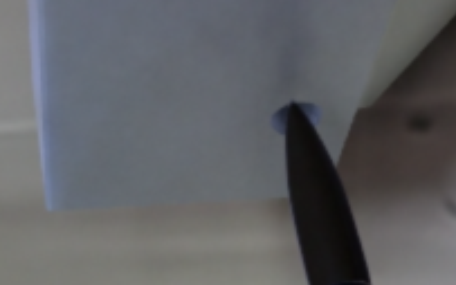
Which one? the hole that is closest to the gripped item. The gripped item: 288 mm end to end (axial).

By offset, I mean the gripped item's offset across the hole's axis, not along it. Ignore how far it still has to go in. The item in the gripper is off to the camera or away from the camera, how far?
To the camera, 6.6 mm.
